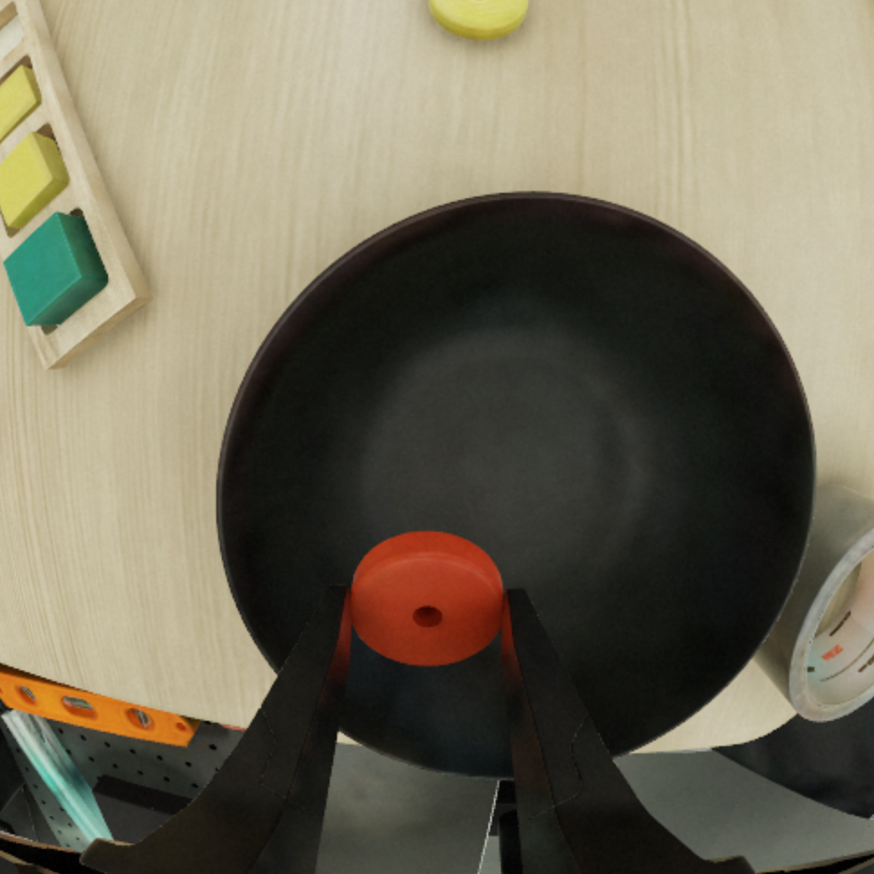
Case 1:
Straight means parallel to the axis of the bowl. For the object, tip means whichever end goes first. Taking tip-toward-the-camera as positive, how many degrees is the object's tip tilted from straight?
14 degrees

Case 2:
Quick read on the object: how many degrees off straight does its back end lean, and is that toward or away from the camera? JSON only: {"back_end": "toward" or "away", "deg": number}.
{"back_end": "away", "deg": 14}

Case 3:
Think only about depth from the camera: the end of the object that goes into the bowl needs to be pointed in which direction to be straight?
Away from the camera

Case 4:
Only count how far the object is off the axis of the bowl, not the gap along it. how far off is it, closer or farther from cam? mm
farther, 3.0 mm

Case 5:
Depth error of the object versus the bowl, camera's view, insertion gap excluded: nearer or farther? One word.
farther

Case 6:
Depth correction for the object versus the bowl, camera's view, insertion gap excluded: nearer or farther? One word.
nearer

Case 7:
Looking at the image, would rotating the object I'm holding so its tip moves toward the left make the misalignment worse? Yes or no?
No

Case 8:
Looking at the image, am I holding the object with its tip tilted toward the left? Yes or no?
No

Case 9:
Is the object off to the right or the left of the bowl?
It's off to the left.
